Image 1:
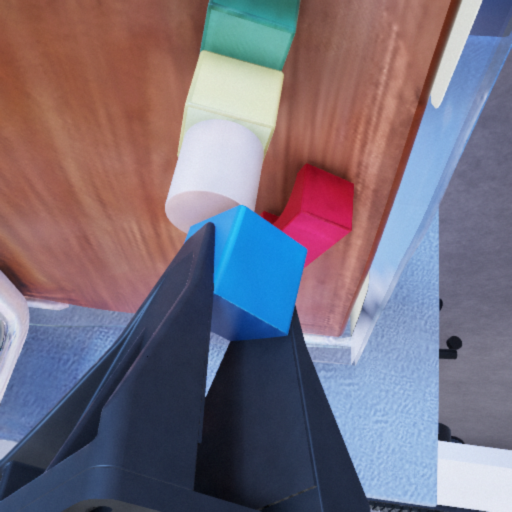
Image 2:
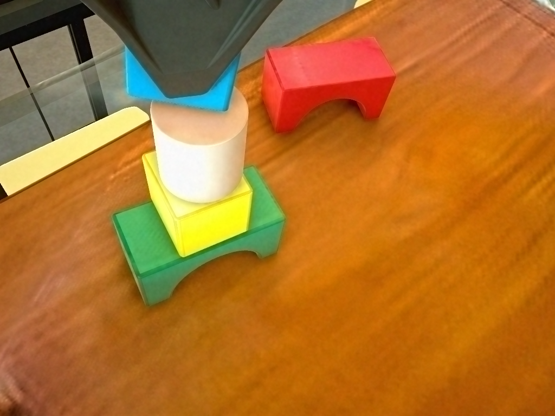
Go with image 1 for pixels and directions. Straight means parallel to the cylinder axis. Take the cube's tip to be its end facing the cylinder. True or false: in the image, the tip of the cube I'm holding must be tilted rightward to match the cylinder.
False
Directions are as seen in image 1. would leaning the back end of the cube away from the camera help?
no
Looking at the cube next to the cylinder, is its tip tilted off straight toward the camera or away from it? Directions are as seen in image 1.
Its tip is tilted off toward the camera.
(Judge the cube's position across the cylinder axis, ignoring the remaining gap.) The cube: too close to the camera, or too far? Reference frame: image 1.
Too far
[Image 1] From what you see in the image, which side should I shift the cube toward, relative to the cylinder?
The left
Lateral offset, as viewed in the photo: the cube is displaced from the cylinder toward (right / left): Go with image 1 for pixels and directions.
Right
